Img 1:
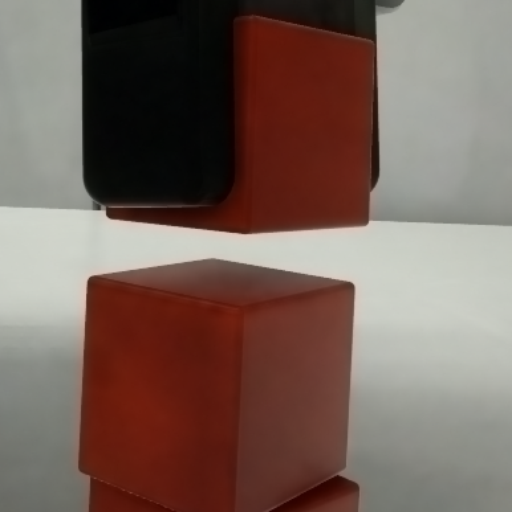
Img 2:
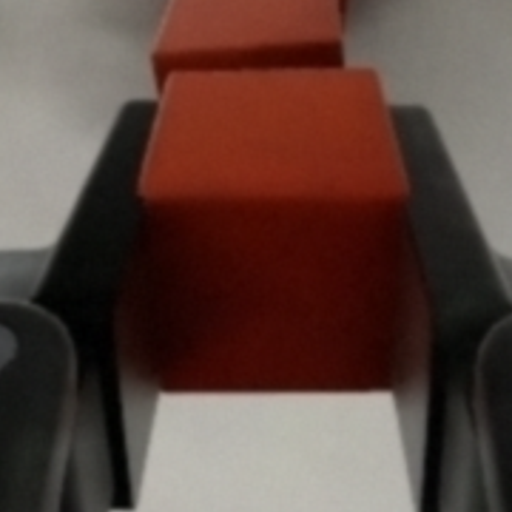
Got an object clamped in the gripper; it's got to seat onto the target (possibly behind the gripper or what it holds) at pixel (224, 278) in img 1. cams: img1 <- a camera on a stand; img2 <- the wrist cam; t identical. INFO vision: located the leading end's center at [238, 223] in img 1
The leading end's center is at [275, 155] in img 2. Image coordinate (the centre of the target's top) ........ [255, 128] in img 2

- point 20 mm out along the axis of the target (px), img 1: [231, 126]
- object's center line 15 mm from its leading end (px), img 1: [242, 111]
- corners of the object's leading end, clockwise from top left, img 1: [102, 219], [232, 214], [371, 227], [246, 235]
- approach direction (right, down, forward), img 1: [-0.05, 1.00, 0.00]
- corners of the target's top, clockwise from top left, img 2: [147, 54], [343, 38], [354, 197], [178, 207]
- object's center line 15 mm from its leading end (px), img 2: [275, 232]
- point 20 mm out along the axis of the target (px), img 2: [247, 227]
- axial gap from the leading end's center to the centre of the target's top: 7.1 mm
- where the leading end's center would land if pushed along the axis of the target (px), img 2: [276, 125]
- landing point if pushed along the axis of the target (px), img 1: [236, 275]

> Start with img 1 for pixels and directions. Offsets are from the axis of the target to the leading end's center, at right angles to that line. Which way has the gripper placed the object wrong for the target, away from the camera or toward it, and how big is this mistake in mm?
Away from the camera, 2.5 mm.

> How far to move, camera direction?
2.5 mm toward the camera.

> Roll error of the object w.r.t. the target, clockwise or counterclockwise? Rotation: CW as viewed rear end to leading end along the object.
clockwise

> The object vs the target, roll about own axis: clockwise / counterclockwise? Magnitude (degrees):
4 deg clockwise

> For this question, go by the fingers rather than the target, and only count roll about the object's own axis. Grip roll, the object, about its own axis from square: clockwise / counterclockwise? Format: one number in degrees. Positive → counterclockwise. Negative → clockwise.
2

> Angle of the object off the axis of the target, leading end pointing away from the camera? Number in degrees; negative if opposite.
-2

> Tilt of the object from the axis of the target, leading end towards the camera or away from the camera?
towards

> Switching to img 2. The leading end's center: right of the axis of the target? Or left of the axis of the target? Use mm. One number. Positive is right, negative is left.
2.9
